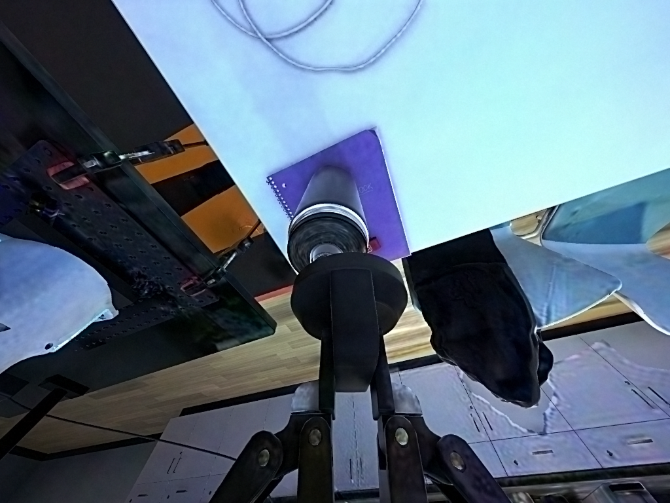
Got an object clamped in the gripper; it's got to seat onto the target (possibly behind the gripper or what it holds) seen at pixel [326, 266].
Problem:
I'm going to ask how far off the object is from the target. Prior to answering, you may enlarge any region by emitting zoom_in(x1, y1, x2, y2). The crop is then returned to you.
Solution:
zoom_in(230, 220, 450, 440)
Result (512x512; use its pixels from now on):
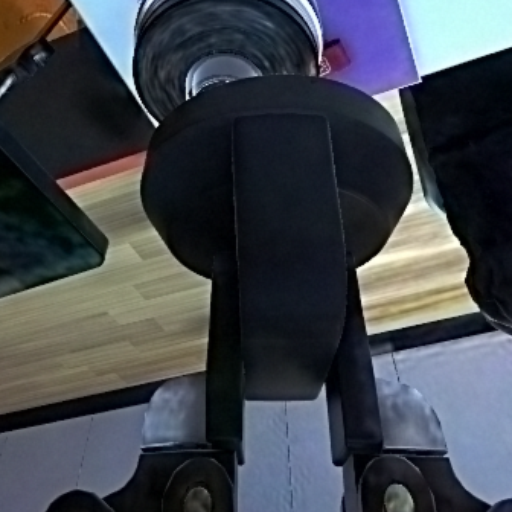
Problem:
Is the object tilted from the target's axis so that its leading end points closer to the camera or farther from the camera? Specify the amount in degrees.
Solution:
Closer, 10°
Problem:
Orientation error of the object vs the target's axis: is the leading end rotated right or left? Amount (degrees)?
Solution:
Left, 1°
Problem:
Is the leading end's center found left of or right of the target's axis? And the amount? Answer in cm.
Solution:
Right, 1.67 cm
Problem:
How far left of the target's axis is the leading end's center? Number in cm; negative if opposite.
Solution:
-1.67
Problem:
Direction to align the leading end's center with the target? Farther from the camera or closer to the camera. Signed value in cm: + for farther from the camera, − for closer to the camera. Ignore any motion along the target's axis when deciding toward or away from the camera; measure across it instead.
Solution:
0.37
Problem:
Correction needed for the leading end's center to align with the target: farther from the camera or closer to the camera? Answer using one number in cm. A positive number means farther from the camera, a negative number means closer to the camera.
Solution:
0.37
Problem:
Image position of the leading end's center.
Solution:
(273, 165)
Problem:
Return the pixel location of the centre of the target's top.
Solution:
(224, 107)
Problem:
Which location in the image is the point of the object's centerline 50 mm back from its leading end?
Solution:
(285, 347)
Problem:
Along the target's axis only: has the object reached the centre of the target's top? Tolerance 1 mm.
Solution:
No
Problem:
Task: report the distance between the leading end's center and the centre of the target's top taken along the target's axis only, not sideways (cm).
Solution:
3.39 cm
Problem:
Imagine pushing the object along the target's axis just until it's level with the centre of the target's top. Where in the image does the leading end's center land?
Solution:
(269, 100)
